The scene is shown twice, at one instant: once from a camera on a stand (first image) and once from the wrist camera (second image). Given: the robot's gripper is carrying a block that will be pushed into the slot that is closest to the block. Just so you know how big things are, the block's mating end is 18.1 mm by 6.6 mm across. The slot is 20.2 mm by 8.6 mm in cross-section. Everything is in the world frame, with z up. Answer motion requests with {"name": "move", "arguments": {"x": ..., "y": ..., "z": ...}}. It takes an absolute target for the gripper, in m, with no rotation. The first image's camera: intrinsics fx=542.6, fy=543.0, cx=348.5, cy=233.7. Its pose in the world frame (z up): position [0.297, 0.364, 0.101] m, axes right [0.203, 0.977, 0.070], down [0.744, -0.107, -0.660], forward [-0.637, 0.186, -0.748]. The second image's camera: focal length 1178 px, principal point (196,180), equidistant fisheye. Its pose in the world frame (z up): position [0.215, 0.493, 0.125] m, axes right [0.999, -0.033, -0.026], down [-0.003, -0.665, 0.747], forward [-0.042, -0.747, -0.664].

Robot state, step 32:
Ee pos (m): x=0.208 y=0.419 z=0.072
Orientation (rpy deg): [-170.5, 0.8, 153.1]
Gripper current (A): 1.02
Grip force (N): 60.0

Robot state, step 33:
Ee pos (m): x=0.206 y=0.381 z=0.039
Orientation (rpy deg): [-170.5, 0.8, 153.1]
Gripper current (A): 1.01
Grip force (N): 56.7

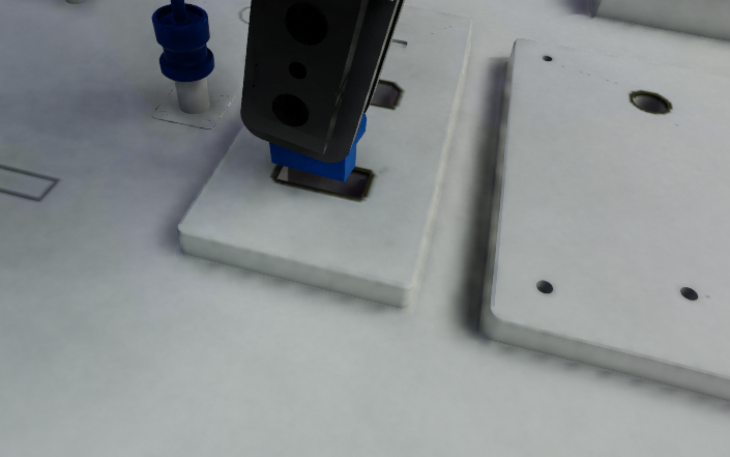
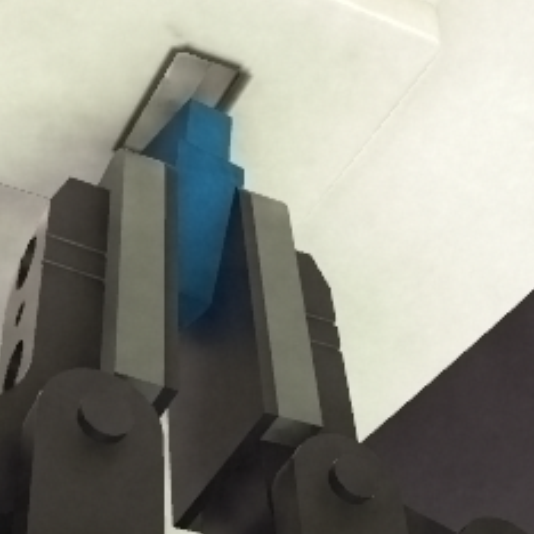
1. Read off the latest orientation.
[-170.5, 0.8, 153.1]

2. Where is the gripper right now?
x=0.206 y=0.381 z=0.039

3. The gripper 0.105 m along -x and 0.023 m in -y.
{"name": "move", "arguments": {"x": 0.101, "y": 0.358, "z": 0.039}}
